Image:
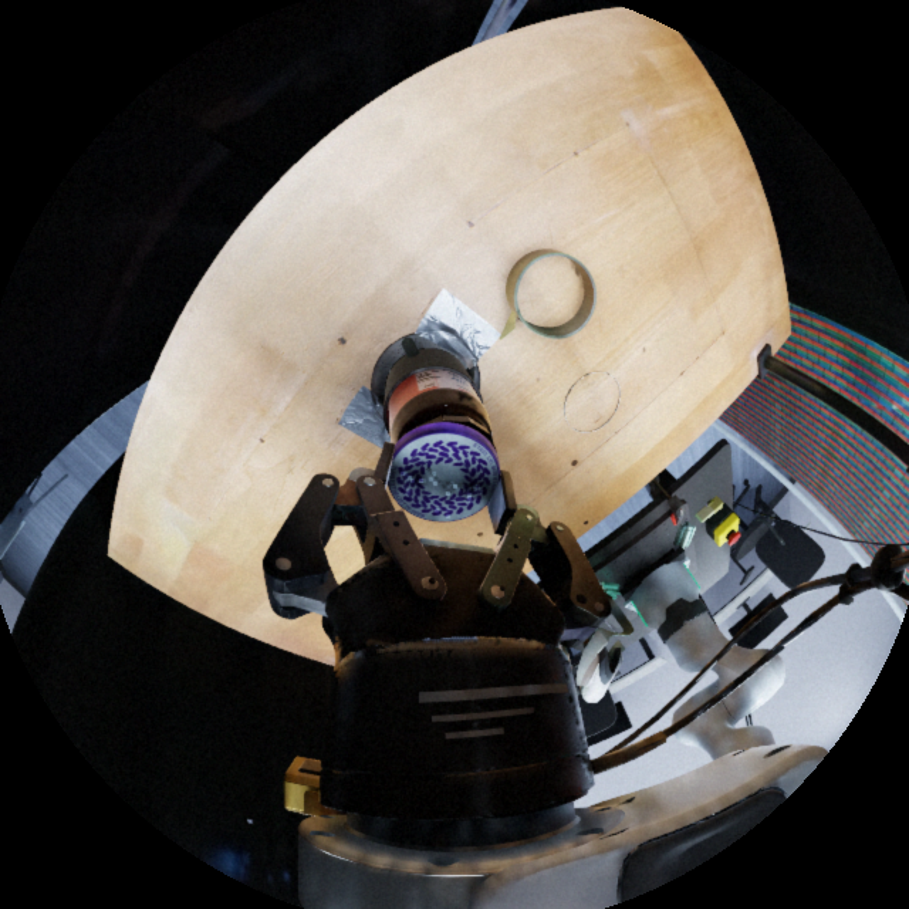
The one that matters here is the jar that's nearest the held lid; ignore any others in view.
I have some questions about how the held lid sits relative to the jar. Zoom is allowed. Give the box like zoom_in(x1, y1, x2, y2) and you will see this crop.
zoom_in(350, 350, 570, 570)
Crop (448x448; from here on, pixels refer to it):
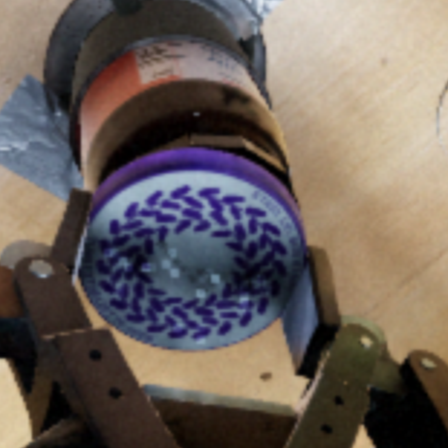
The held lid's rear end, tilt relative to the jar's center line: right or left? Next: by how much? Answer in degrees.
Left, 8 degrees
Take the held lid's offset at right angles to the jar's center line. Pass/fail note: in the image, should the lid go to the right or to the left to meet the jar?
To the right
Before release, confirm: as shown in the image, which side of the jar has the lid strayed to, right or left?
Left
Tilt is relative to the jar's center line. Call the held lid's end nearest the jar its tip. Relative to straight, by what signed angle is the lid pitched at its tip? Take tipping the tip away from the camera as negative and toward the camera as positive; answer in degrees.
-3°
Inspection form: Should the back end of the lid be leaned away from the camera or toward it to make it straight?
The back end should be leaned 3° away from the camera.
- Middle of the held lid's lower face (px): x=191, y=250
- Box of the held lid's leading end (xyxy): [76, 147, 305, 334]
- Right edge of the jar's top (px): x=300, y=204
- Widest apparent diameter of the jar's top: 198 px
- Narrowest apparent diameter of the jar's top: 159 px
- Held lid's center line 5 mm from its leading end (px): x=191, y=260
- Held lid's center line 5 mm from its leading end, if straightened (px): x=194, y=260
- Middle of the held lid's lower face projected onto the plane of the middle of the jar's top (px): x=186, y=234
